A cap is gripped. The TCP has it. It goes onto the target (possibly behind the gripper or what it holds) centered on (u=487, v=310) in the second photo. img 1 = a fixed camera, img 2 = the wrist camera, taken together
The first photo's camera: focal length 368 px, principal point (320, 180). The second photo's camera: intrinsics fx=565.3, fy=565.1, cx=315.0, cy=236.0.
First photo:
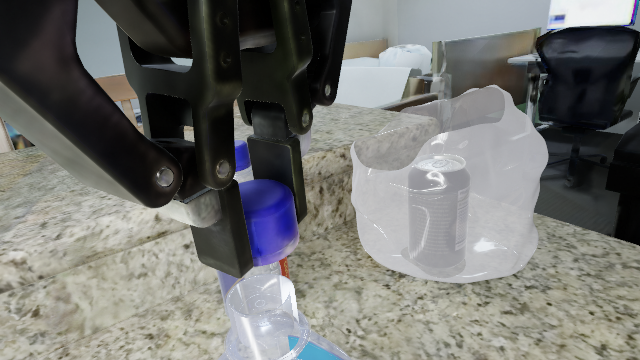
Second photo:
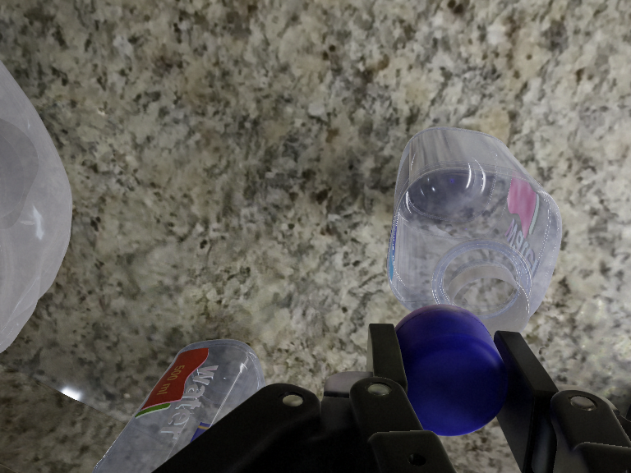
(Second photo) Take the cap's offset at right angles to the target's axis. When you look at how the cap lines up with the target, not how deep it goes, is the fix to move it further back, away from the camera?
No
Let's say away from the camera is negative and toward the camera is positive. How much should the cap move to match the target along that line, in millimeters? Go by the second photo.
+5 mm
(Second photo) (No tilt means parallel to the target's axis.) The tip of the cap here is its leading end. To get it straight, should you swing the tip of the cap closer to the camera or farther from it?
closer
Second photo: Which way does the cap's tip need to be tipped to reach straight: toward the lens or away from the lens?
Toward the lens, by 2°.
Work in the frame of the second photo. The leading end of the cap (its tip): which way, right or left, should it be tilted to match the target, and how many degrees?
Right, 6°
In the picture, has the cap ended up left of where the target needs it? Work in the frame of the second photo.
Yes
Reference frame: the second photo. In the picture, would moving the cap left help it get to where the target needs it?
No
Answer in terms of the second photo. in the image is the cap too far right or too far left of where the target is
too far left
